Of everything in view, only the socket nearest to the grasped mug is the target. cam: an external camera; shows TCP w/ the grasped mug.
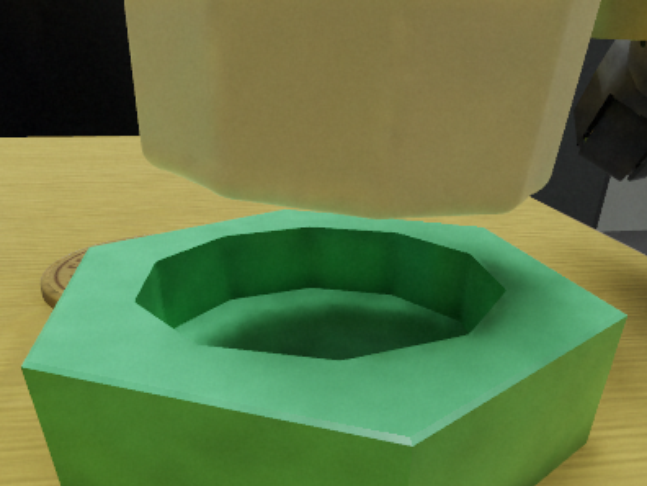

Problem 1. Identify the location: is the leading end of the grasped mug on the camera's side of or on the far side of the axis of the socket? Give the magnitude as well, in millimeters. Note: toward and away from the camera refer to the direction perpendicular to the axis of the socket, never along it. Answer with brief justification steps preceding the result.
Lower end at [346, 168], socket at [321, 274]
Gap along the axis ≈ 25.3 mm
Pushed straight in, it lands at [343, 280]
Its miss has a component of 5.4 px towards the camera
Scale that way ≈ 1.43 px/mm
Offset = 5.4 / 1.43 = 3.8 mm
=> 3.8 mm to the camera's side
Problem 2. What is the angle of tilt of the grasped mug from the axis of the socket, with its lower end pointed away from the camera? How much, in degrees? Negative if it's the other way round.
1
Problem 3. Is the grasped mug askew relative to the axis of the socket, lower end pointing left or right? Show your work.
Lower end at [346, 168]
20 mm back along its center line: [355, 60]
If it were straight, that would be at [348, 60]
The difference has a component of 7.2 px right
At about 5.07 px/mm, that's 7.2 / 5.07 = 1.4 mm
Its back end leans asin(1.4 / 20) = 4° that way, so its lower end points left
=> left
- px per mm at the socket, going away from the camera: 1.4
